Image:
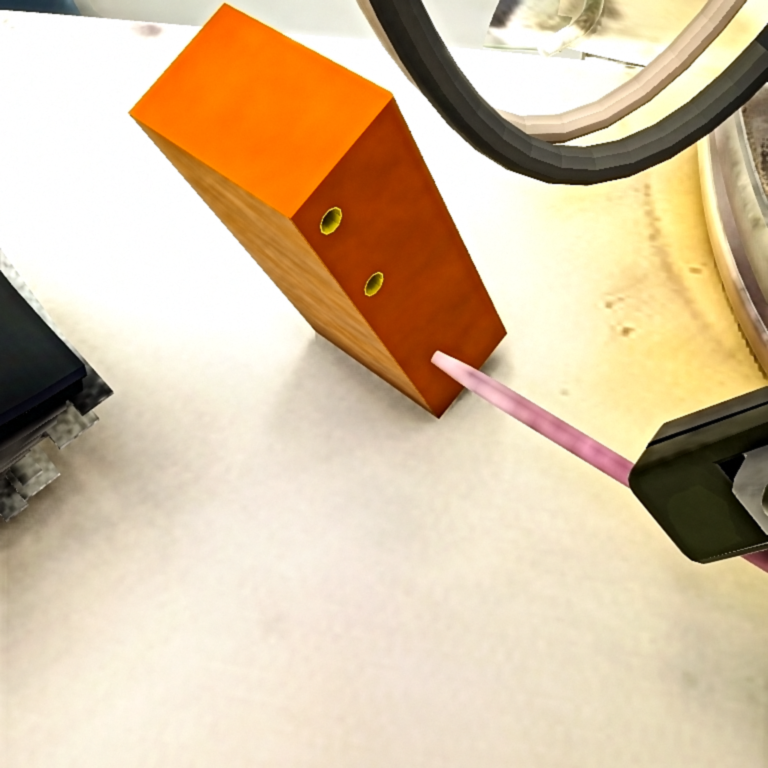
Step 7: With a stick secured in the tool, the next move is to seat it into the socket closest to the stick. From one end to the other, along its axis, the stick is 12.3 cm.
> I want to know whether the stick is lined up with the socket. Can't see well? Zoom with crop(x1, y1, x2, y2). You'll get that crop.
crop(280, 210, 570, 500)
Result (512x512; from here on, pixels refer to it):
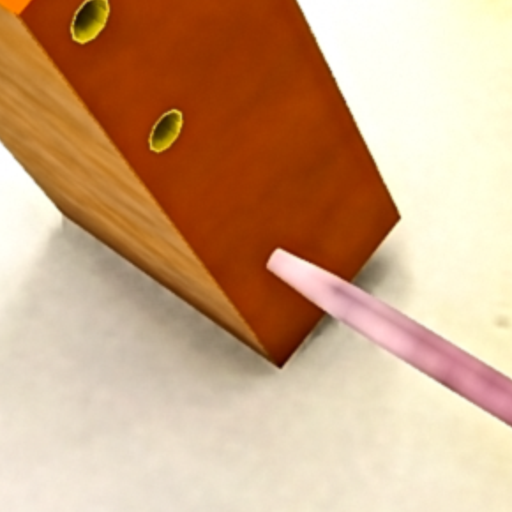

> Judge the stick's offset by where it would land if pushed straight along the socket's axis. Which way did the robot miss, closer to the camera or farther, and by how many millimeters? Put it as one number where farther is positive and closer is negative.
-2.5 mm

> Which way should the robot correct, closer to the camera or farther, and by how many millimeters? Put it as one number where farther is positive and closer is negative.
+2.5 mm

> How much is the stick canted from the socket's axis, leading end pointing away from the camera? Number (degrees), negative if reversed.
-11

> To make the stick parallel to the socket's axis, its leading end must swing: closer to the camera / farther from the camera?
Farther
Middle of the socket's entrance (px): (166, 130)
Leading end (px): (273, 258)
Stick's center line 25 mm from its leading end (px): (468, 376)
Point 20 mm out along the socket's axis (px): (295, 215)
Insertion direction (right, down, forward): [-0.72, -0.51, 0.46]
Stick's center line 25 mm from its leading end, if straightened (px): (453, 379)
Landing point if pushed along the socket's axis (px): (131, 162)
